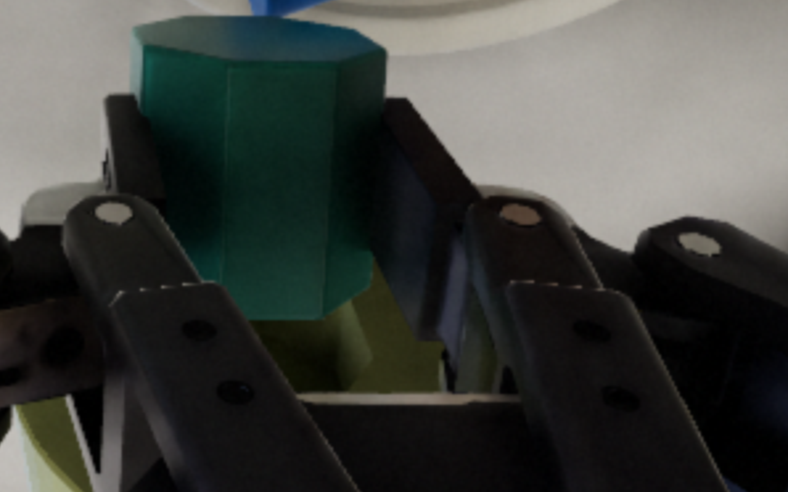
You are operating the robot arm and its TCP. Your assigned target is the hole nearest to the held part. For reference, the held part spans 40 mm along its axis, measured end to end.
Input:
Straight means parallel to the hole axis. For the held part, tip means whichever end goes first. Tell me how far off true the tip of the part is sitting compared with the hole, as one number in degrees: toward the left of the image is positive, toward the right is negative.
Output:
2°
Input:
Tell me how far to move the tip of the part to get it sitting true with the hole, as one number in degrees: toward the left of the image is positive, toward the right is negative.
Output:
-2°
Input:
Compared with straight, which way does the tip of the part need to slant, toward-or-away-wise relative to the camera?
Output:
Away from the camera
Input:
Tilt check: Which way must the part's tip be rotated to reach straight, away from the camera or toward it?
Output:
The tip must be rotated 22° away from the camera.
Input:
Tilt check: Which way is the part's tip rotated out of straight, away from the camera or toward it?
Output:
The tip is rotated 22° toward the camera.
